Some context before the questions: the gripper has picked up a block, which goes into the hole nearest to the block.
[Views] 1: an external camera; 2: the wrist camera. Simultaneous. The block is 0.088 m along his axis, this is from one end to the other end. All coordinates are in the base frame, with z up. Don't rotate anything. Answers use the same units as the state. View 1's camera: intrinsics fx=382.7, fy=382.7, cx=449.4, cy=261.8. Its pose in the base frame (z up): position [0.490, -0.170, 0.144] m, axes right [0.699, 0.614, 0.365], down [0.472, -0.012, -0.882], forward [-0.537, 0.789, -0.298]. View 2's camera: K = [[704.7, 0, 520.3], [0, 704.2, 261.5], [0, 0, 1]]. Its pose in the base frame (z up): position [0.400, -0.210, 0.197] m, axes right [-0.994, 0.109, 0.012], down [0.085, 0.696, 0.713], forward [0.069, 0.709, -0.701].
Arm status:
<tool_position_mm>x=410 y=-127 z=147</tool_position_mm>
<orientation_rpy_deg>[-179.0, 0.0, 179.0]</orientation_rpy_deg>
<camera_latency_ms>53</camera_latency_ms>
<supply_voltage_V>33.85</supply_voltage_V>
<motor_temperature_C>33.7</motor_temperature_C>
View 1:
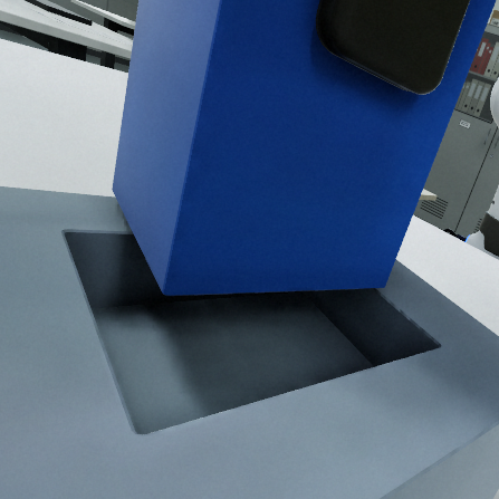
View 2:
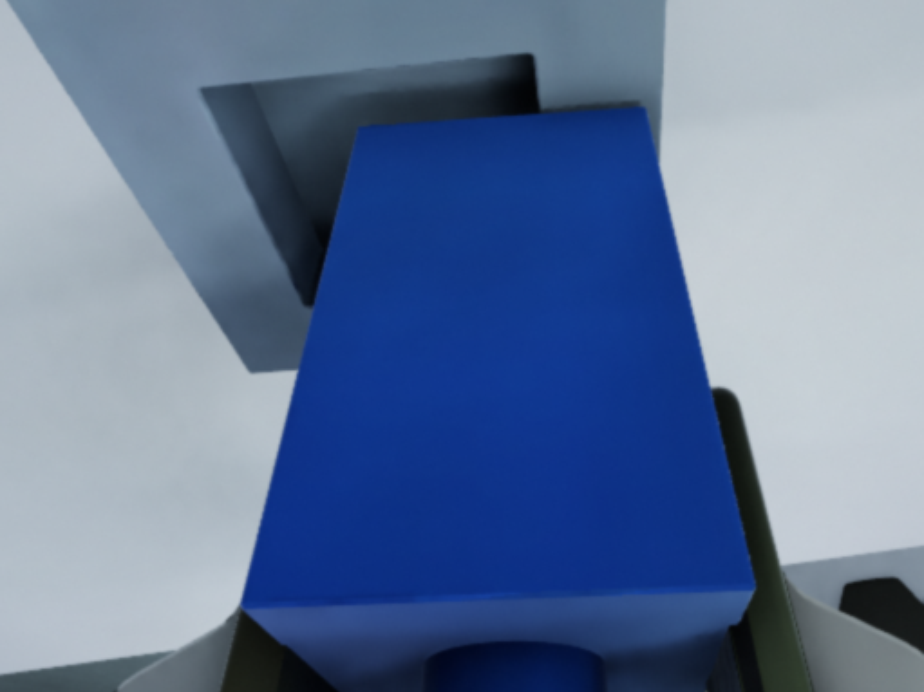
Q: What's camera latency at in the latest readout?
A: 53 ms
